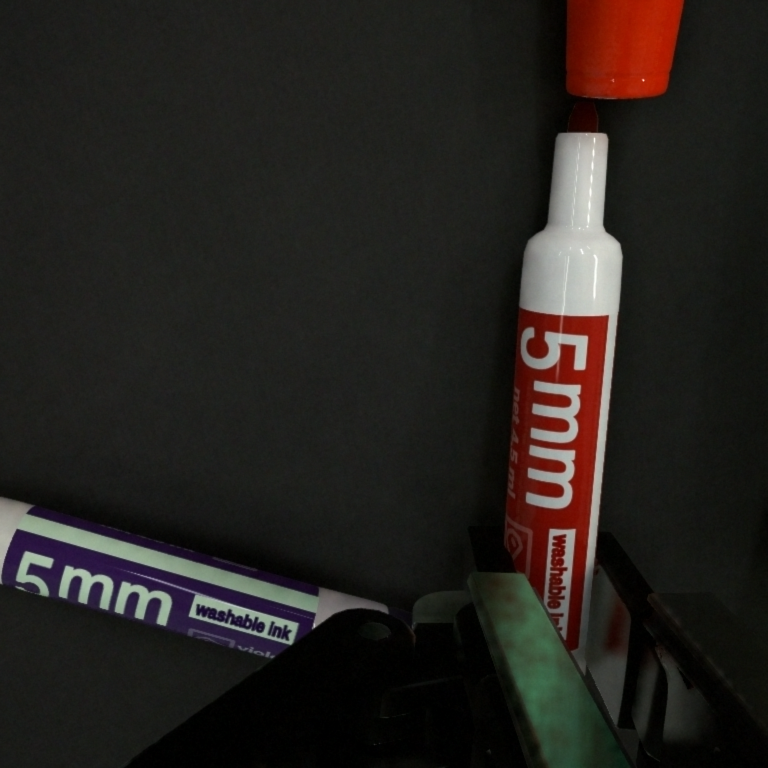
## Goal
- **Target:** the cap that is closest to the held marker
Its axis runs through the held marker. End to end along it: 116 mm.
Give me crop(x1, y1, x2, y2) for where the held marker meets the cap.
crop(460, 60, 690, 290)
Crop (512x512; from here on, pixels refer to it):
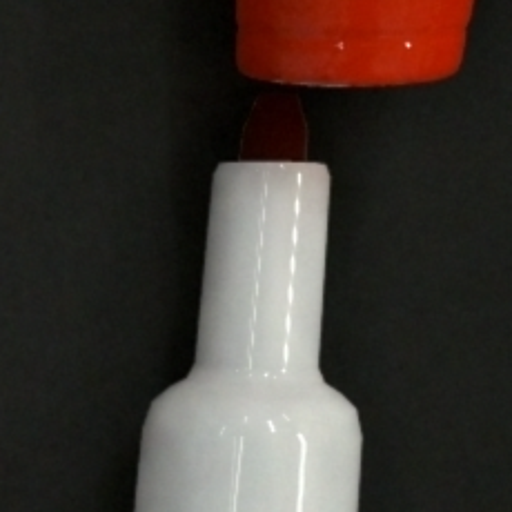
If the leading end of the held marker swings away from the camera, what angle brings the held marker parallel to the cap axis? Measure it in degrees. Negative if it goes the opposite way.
-13
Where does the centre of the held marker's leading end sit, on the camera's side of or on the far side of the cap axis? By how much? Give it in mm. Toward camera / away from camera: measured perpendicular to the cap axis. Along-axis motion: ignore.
6 mm to the far side
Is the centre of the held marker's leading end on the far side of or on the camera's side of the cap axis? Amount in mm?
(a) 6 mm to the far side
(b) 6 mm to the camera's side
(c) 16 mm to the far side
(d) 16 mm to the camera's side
a
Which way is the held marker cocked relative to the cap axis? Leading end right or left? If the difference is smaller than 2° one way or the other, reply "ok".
ok
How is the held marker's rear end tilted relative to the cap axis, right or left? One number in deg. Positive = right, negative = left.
+1
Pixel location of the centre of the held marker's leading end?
[277, 94]
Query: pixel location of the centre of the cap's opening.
[346, 71]
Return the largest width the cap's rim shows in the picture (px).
194
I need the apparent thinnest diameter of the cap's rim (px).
25
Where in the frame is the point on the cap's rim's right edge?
[445, 72]
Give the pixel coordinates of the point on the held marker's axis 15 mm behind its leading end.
[261, 297]
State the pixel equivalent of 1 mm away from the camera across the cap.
1.8
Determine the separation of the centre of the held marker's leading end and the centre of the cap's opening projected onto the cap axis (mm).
2
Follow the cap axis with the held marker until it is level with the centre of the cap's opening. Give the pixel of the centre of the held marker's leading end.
[280, 61]
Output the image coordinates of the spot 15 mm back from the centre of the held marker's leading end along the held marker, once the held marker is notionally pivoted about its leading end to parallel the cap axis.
[261, 292]
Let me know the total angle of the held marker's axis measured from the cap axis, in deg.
13
